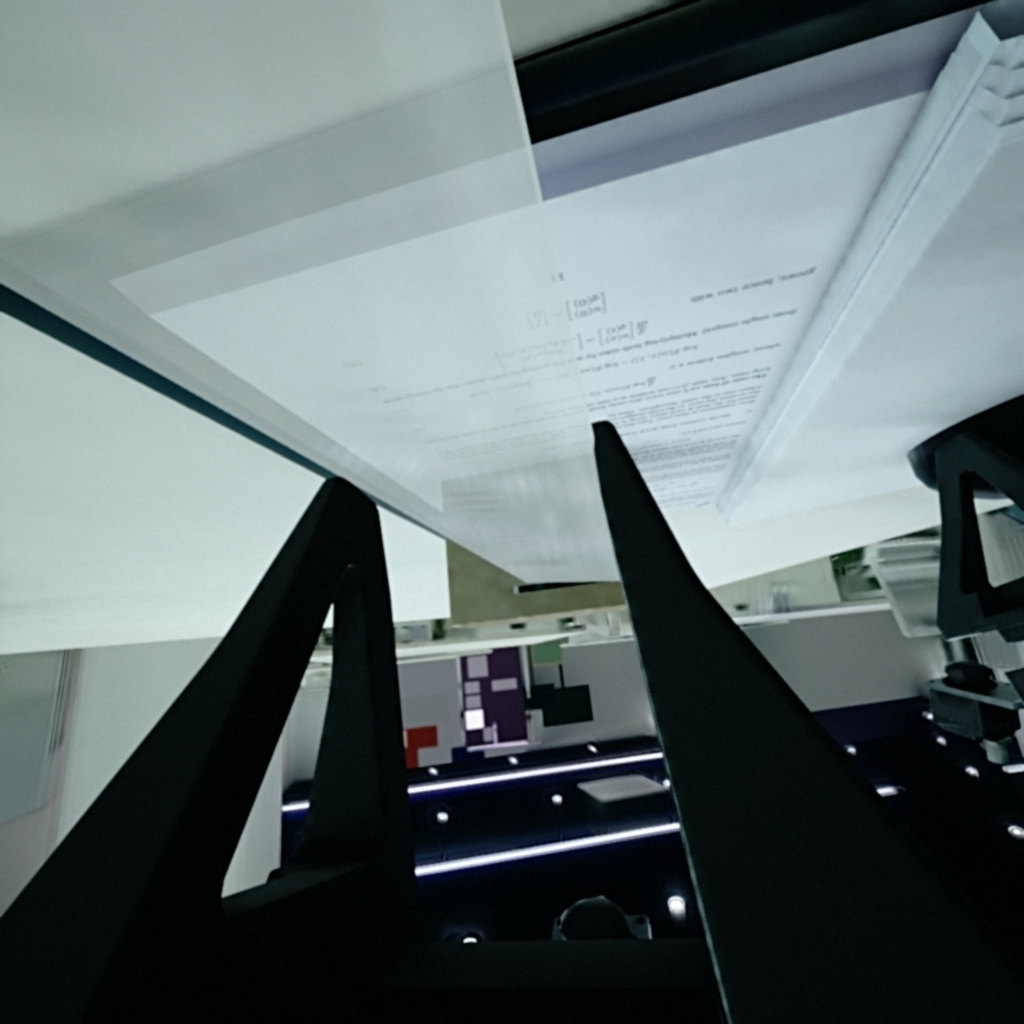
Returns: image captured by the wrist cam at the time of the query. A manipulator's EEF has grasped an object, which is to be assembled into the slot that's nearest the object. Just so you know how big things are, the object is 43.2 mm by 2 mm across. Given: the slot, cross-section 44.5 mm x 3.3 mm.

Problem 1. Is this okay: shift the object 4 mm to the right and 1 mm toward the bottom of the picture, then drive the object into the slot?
Not yet. That move goes the wrong way. Roll the object 6° anticlockwise, as seen from its back end. Move the object 4 mm to the left and 1 mm toward the bottom of the picture. Then slide it straight in.
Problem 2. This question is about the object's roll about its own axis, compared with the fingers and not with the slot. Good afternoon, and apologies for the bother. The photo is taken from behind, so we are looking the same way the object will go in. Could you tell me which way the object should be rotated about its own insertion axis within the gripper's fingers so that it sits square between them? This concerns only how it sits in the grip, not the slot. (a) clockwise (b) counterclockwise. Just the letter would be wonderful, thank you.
b
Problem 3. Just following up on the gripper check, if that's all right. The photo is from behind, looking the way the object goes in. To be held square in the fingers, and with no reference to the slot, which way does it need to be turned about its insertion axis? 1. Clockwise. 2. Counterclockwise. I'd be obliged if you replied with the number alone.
2
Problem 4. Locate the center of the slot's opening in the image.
x=565, y=583
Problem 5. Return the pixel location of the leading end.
x=574, y=579
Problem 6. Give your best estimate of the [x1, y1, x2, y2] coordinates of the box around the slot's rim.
[517, 573, 615, 593]
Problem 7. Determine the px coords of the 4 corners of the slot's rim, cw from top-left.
x=517, y=586, x=614, y=573, x=615, y=580, x=518, y=593
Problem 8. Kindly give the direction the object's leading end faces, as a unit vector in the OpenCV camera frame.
[0.23, 0.25, 0.94]
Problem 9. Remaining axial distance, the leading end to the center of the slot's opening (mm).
Unclear when looking along the axis: roughly 0 to 12 mm. A side view would help.
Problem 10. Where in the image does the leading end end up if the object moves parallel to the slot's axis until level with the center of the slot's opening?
x=575, y=580
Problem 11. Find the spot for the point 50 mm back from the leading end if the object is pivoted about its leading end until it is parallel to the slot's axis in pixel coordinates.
x=554, y=562
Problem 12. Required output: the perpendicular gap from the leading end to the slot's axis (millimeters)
4 mm
